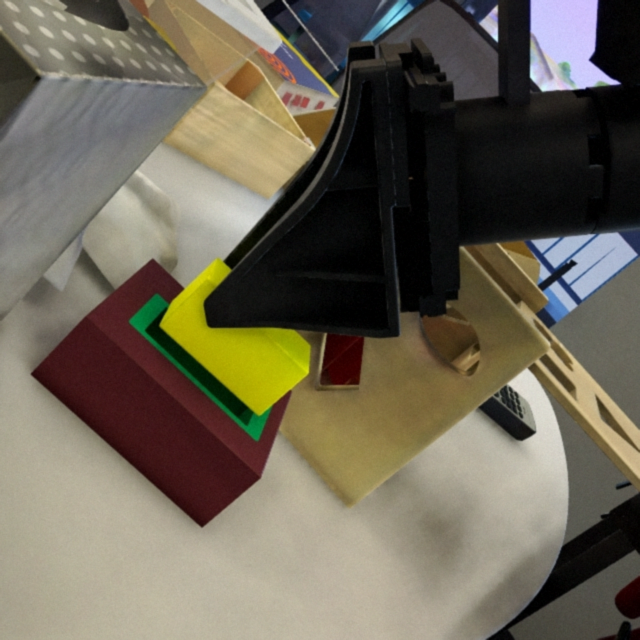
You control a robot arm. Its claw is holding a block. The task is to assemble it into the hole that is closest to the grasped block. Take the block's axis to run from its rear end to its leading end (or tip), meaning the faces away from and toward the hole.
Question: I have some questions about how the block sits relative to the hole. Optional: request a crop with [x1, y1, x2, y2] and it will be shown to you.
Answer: [110, 270, 350, 510]
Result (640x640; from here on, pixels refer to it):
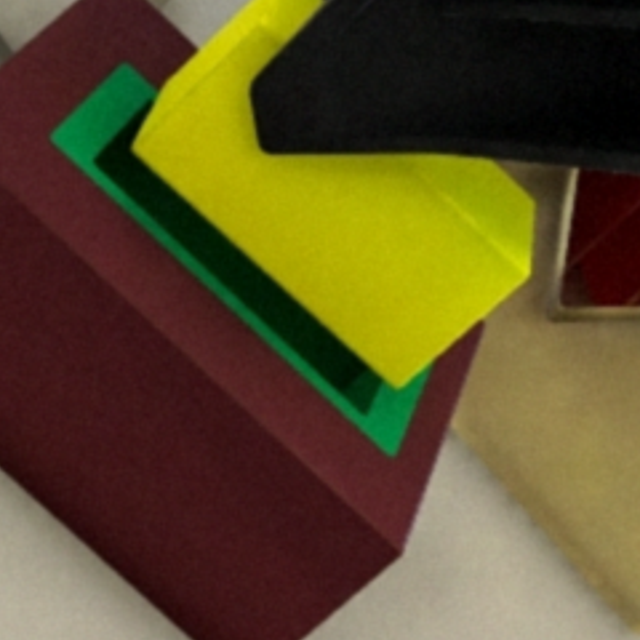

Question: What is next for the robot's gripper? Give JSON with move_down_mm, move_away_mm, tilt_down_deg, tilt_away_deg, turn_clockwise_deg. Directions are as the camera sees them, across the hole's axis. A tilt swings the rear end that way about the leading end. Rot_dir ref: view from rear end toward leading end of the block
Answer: {"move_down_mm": -0.5, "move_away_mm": 0.1, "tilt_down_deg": -1, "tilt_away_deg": -3, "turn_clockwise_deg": 5}

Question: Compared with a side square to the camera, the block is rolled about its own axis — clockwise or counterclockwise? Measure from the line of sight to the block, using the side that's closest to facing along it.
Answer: Counterclockwise
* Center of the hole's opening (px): (254, 253)
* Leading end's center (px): (277, 236)
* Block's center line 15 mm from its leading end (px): (340, 179)
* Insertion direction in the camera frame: [-0.70, 0.64, 0.33]
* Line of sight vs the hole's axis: 63 deg
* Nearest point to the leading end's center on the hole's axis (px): (275, 234)
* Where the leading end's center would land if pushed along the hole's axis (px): (256, 256)
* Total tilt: 3 deg
